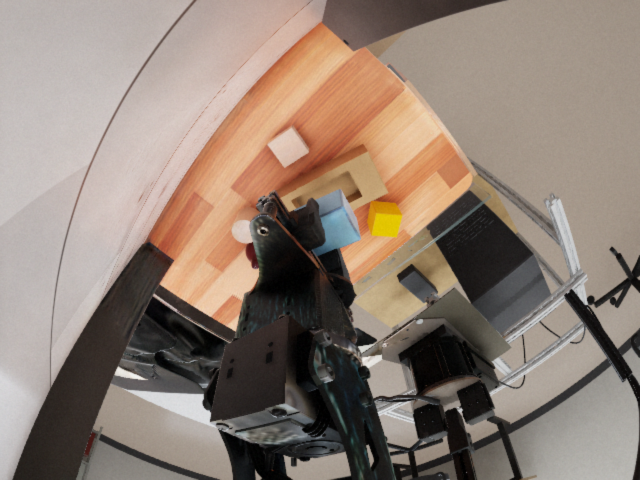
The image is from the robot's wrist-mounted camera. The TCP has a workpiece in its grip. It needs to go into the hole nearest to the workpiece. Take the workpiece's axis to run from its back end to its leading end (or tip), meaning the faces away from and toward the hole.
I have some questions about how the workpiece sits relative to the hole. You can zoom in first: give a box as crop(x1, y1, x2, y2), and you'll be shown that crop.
crop(240, 100, 420, 280)
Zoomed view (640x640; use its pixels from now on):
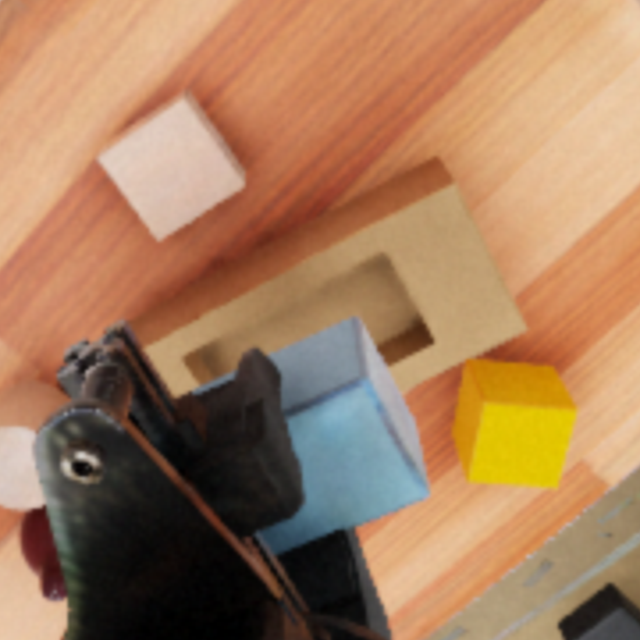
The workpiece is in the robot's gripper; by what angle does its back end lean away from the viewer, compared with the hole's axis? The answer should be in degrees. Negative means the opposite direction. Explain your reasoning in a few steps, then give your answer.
If it were straight, the workpiece would be seen about 29° from end-on
It's seen about 29° from end-on
Its back end leans 29 - 29 = 0°
Answer: 0
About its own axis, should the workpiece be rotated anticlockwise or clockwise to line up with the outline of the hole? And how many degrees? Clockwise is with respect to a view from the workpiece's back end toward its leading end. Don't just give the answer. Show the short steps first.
Across its leading end, its midline runs from (130, 484) to (389, 368)
Matched to the hole, that would run from (134, 488) to (386, 363)
So it's rolled about 2° clockwise
Answer: anticlockwise, 2°
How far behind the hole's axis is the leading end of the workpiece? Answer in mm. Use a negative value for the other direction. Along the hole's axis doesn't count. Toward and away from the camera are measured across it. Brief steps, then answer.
Leading end at (255, 427), hole at (308, 349)
Gap along the axis ≈ 74.0 mm
Pushed straight in, it lands at (254, 296)
Its miss has a component of 57.1 px toward the viewer
Scale that way ≈ 3.37 px/mm
Offset = 57.1 / 3.37 = 16.9 mm
Answer: -16.9
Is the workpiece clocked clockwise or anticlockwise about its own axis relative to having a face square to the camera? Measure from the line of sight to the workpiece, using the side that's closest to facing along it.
anticlockwise
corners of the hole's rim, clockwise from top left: (180, 357), (385, 249), (436, 343), (238, 443)
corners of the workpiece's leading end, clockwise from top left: (96, 433), (359, 310), (416, 423), (163, 532)
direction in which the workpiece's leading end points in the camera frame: [0.00, -0.55, 0.84]
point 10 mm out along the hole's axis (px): (310, 365)
